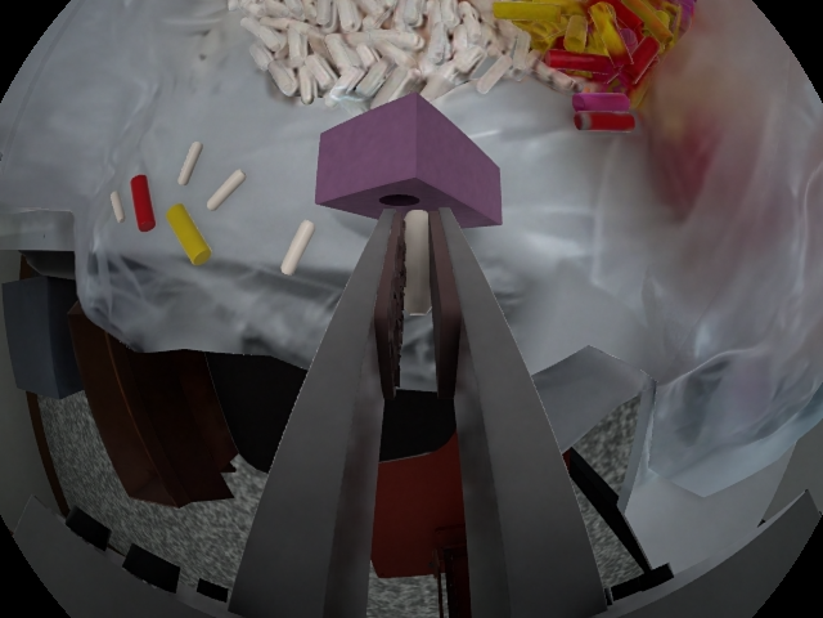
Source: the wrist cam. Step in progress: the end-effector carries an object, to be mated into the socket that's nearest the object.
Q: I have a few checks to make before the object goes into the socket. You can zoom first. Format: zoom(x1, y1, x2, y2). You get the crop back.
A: zoom(320, 140, 520, 340)
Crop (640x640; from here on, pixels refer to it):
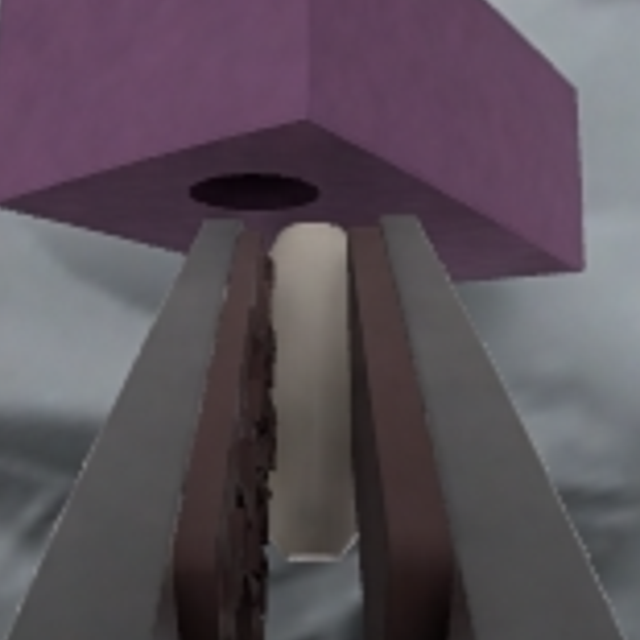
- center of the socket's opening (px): (254, 193)
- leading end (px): (313, 232)
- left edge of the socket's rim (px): (187, 193)
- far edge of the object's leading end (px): (311, 249)
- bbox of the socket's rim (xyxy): [187, 173, 321, 211]
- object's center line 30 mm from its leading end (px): (313, 529)
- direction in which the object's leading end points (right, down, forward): [0.01, -0.99, 0.15]
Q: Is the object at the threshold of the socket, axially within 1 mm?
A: no
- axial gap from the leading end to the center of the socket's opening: 7.0 mm
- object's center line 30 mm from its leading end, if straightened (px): (311, 532)
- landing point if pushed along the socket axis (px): (313, 166)
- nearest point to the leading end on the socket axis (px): (253, 254)
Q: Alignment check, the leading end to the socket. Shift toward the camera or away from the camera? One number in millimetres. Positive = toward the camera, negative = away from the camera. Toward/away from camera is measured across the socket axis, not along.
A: -9.8
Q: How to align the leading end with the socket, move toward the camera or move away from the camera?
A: away
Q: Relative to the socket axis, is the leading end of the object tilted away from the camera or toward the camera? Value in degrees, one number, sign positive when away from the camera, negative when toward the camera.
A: 12
